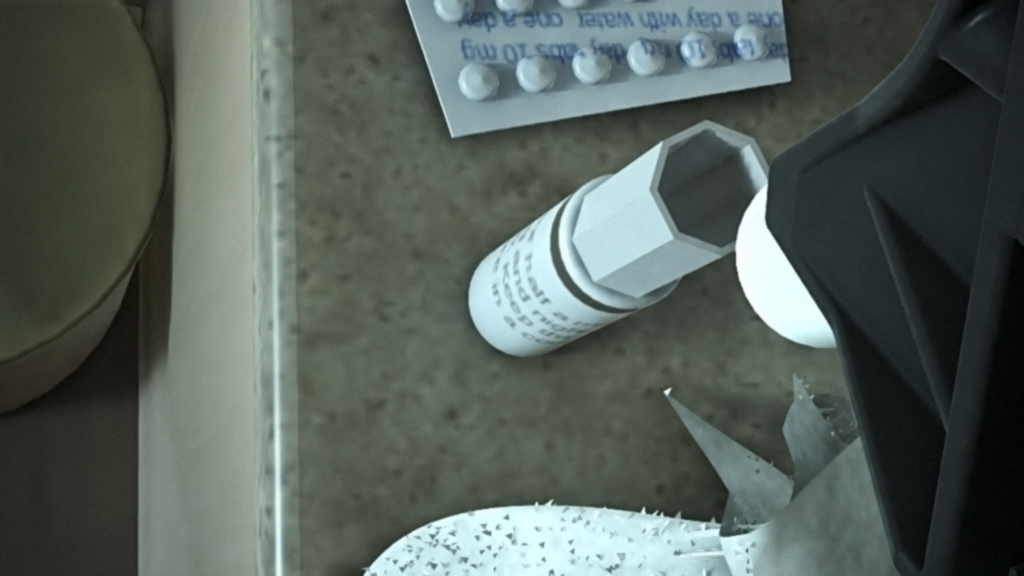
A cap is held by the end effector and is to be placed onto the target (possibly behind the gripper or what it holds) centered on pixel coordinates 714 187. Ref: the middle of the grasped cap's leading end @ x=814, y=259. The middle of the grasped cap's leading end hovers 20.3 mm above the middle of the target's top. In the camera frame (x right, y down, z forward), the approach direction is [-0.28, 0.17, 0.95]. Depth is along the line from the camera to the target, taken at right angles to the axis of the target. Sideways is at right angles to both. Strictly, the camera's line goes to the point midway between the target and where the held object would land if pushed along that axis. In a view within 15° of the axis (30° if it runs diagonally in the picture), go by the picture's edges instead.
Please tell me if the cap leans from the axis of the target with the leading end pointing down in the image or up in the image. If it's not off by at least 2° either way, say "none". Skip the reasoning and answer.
none
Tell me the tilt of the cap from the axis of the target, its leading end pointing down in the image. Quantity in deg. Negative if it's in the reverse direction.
-1
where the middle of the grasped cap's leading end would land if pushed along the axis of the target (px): x=762, y=281
